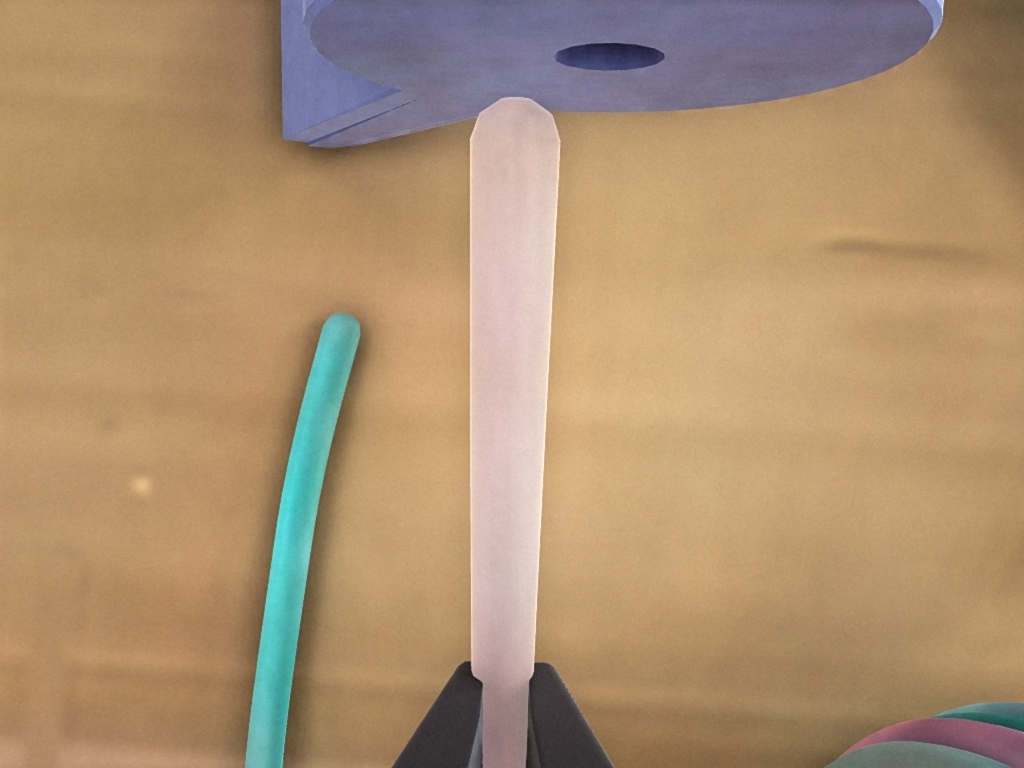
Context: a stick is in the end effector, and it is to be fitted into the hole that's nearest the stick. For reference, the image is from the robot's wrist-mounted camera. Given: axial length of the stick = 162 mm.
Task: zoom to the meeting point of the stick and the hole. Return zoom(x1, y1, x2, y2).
zoom(150, 0, 670, 520)
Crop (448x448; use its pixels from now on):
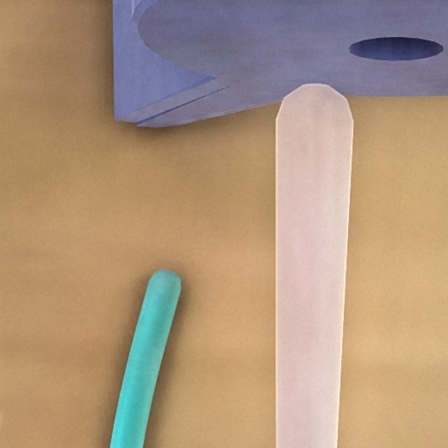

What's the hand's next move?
Swing the stick's rear end 22.0° towards the camera, pivoting on its leading end. Move the stick 8 mm right and 5 mm away from the camera. Then slide it straight in.
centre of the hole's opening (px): [395, 49]
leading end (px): [315, 86]
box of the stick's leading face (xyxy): [282, 79, 348, 92]
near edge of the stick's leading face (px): [313, 92]
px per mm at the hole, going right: 9.8
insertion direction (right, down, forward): [0.02, -0.99, -0.13]
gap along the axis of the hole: 5 mm
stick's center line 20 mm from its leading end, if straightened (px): [311, 291]
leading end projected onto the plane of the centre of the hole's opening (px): [316, 35]
